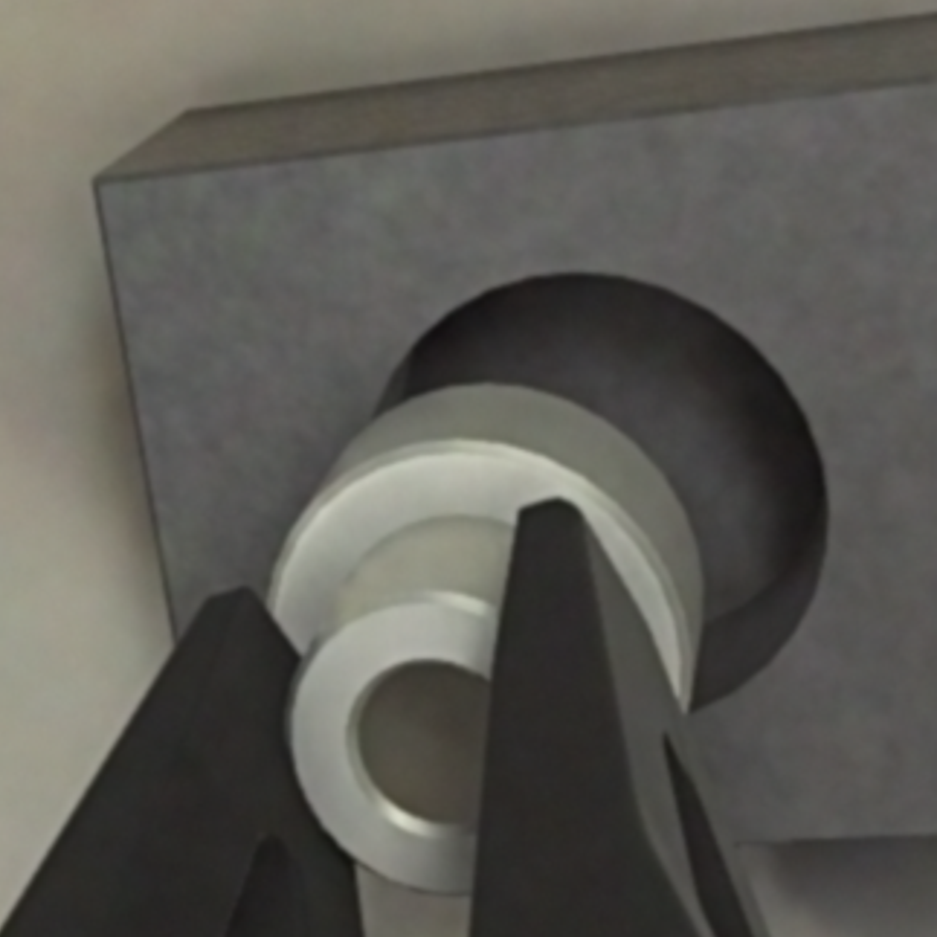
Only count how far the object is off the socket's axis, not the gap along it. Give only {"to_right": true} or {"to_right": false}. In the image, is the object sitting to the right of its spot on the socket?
{"to_right": false}

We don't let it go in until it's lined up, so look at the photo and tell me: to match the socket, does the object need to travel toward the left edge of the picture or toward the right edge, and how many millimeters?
Toward the right edge, 4.2 mm

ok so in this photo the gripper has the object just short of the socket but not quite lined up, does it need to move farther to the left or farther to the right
farther to the right

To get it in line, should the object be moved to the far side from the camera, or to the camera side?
To the camera side, 7.5 mm.
